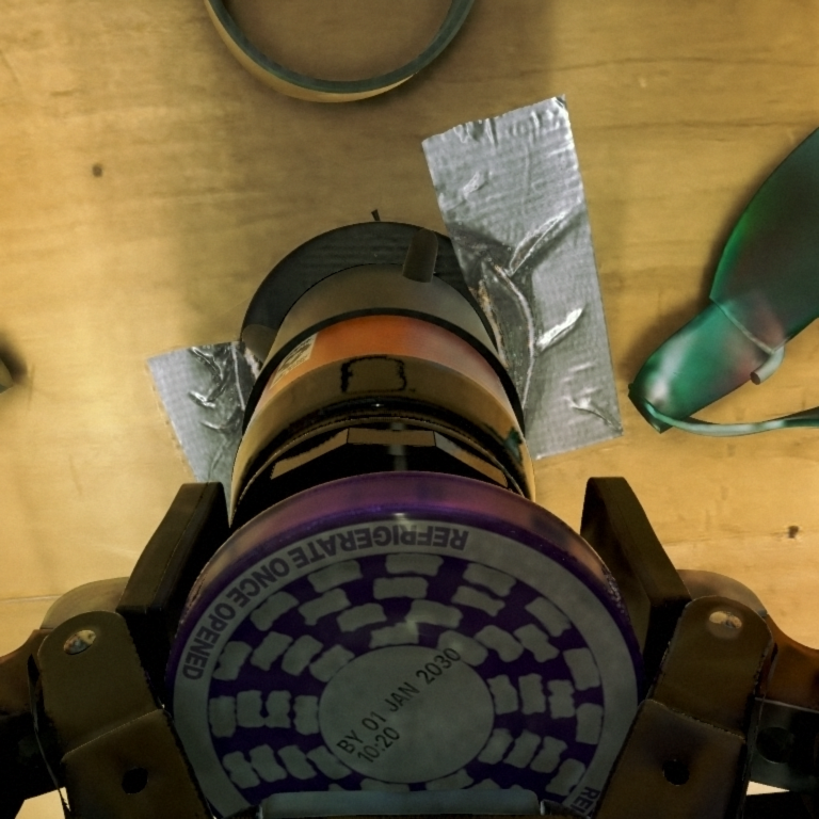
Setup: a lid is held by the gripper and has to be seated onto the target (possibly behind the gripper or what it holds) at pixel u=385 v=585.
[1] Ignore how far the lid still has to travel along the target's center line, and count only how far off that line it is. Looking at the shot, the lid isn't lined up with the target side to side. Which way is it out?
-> Right
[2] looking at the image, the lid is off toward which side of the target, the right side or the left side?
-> the right side
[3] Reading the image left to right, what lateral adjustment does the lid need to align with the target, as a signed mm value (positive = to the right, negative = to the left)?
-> -3 mm
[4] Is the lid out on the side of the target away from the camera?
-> No
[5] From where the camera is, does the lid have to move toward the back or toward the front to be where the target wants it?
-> back
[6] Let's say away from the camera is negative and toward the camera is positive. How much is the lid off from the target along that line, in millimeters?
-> +5 mm
